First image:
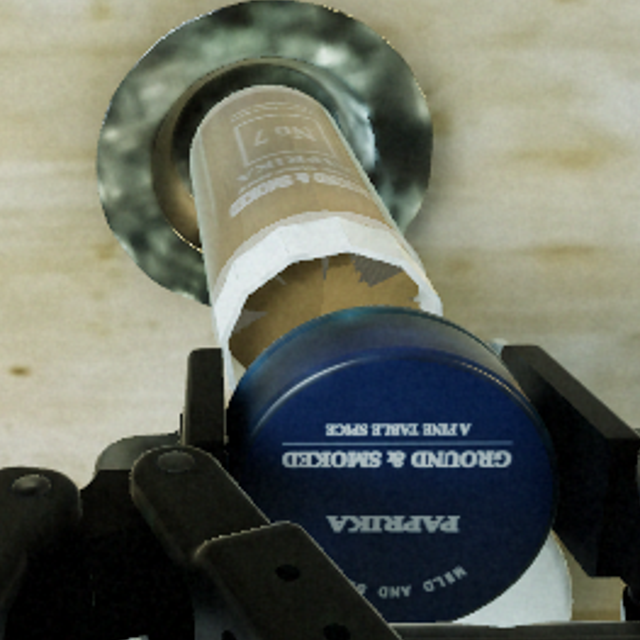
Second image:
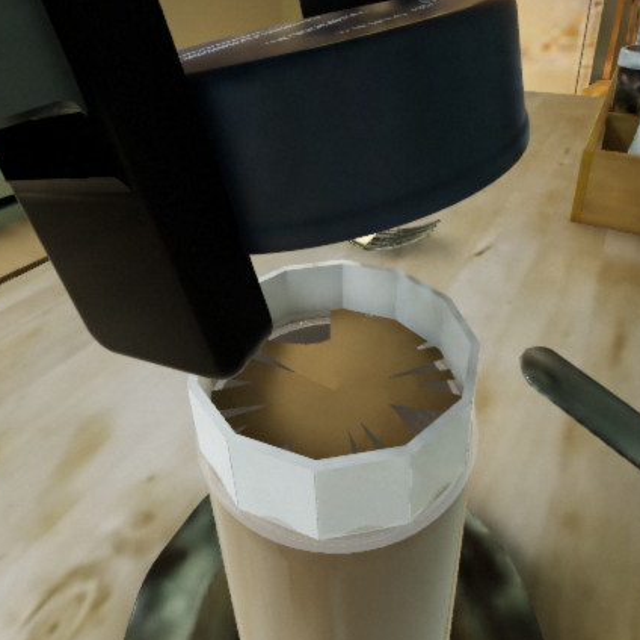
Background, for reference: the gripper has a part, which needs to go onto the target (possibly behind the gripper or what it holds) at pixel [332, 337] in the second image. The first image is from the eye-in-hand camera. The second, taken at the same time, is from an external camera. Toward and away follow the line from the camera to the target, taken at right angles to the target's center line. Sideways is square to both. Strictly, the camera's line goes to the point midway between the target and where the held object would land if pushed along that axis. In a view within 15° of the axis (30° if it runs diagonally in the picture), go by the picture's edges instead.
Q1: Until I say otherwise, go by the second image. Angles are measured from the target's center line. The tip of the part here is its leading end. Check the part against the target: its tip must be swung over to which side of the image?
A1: Left
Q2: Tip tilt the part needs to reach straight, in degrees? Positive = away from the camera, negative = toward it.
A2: +2°
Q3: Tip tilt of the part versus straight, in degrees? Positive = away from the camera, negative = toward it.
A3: -2°
